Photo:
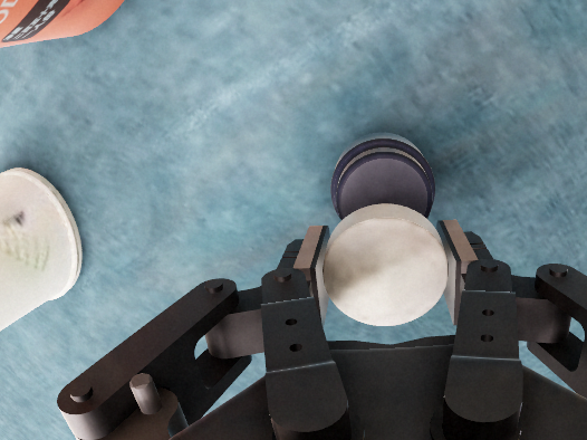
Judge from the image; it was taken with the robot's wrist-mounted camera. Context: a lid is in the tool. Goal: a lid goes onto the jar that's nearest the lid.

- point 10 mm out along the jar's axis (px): [386, 209]
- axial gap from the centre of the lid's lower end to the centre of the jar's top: 11 mm
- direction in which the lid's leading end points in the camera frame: [-0.03, -0.34, 0.94]
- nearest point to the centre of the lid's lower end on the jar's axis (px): [386, 210]
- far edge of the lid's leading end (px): [391, 305]
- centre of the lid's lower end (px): [384, 257]
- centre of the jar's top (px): [384, 200]
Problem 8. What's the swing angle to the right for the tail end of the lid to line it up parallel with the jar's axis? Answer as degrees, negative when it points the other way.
+1
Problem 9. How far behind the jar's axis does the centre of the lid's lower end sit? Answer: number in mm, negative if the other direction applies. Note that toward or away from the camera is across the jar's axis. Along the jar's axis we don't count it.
+17
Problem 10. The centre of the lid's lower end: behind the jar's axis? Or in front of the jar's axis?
behind
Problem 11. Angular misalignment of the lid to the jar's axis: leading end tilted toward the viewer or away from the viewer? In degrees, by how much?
toward, 4°
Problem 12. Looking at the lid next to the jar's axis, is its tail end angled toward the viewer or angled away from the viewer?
away
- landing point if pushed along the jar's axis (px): [383, 245]
